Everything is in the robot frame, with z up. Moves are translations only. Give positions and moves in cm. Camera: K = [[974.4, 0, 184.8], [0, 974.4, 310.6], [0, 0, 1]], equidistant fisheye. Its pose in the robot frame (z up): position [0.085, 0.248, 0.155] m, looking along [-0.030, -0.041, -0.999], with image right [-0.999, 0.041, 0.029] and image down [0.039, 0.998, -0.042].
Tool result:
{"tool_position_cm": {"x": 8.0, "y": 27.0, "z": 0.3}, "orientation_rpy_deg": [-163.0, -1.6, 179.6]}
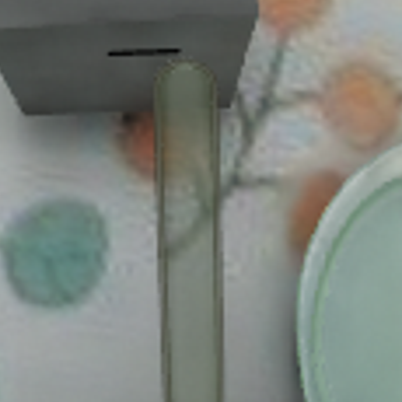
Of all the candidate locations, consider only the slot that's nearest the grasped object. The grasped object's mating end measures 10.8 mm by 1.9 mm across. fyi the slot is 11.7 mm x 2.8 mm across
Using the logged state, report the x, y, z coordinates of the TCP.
{"x": 8.0, "y": 27.0, "z": 0.3}
